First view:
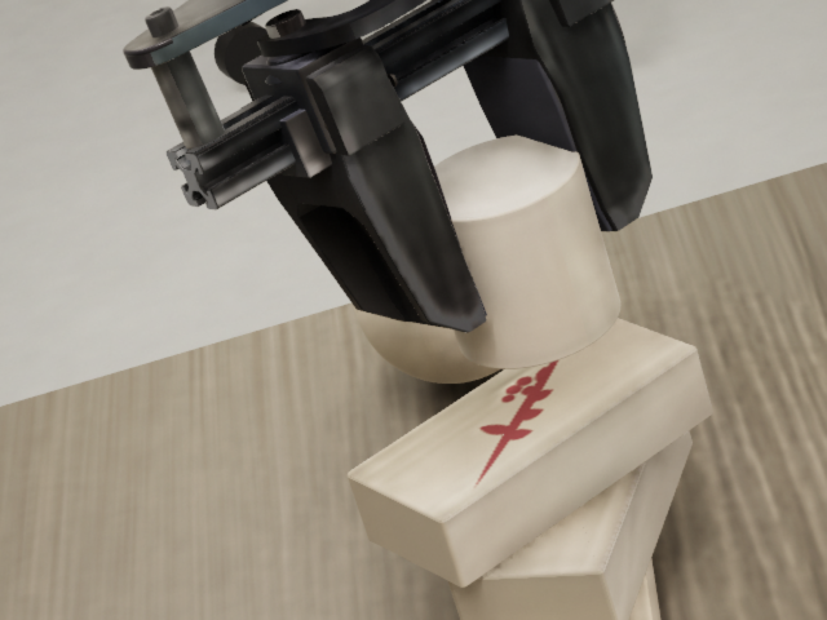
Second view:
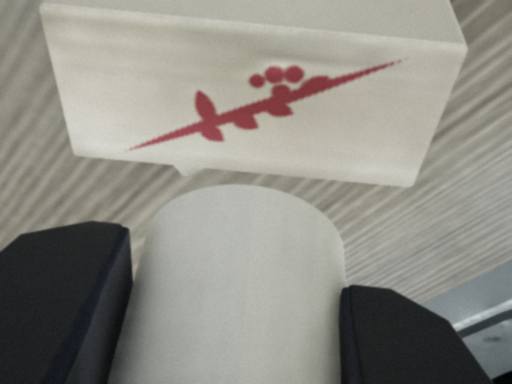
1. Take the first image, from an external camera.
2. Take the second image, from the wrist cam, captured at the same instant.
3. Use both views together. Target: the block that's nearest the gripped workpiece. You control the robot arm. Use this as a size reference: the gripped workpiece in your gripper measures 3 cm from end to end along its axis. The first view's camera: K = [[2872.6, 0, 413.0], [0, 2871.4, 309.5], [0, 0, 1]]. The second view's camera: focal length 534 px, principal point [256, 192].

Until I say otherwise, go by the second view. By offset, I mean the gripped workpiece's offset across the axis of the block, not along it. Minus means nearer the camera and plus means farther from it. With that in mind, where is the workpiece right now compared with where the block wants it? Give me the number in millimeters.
+10.9 mm
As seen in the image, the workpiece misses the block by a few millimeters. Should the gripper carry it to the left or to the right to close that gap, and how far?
To the left, 2.0 mm
